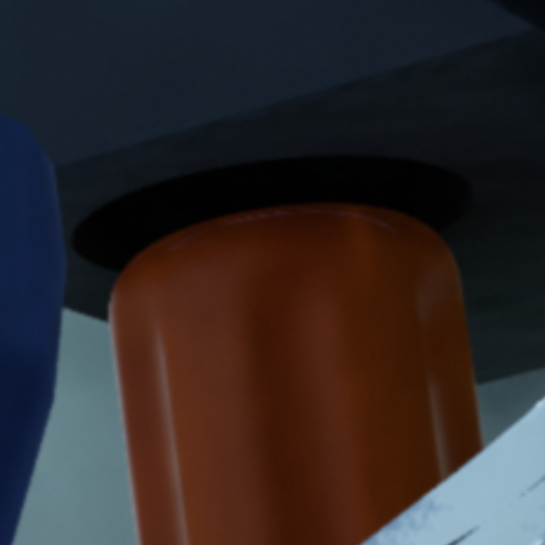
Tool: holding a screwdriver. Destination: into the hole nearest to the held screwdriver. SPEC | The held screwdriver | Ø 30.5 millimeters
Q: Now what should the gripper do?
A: It's lined up and straight, so push it straight in.

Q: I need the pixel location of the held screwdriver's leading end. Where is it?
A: x=276, y=244

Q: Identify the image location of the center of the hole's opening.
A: x=272, y=219

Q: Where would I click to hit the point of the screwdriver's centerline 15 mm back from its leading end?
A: x=299, y=411

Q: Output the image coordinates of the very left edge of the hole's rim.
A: x=71, y=243

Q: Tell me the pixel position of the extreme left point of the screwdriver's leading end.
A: x=118, y=265

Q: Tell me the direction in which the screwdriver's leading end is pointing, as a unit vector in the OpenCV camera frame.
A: [-0.11, -0.93, 0.35]

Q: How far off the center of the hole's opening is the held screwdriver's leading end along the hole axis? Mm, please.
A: 2.2 mm

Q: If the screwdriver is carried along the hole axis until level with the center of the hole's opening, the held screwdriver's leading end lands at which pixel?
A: x=273, y=220

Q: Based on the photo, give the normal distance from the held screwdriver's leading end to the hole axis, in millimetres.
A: 0.5
